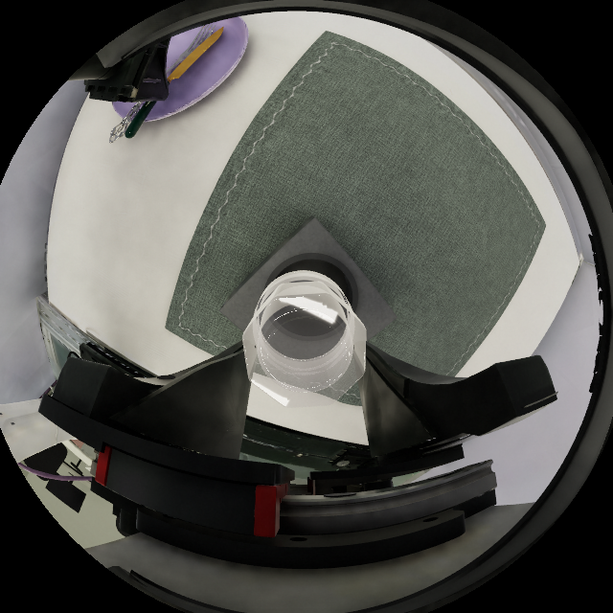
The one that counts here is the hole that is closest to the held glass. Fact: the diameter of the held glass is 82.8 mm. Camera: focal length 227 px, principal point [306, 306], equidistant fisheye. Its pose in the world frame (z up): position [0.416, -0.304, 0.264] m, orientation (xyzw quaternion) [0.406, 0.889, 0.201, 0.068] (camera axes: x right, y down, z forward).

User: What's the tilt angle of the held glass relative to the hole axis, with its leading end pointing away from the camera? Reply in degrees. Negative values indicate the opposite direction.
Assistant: 15

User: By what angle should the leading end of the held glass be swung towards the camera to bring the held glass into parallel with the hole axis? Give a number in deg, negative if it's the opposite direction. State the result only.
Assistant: 15

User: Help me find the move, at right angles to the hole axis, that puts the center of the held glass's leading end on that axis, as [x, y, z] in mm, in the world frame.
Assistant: [-8.8, 4.3, 0.0]

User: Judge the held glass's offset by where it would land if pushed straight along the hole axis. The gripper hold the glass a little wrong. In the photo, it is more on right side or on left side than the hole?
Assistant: Left side

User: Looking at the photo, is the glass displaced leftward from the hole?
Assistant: Yes

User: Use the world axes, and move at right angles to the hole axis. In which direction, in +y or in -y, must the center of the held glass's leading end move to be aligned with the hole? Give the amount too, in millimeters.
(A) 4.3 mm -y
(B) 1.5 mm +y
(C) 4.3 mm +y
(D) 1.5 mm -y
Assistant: C

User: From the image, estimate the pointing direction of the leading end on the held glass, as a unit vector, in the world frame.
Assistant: [0.18, 0.18, -0.97]

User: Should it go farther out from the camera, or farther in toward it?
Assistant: Farther in toward the camera, 2.8 mm.
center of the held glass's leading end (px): [303, 317]
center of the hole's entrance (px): [311, 300]
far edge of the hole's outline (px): [314, 336]
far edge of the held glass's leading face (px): [308, 361]
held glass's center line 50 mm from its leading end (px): [304, 334]
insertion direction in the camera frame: [-0.04, -0.41, 0.91]
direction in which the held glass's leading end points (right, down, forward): [-0.03, -0.17, 0.99]
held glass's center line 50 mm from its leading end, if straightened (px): [305, 351]
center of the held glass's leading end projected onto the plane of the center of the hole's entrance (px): [302, 304]
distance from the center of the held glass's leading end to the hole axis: 9.8 mm
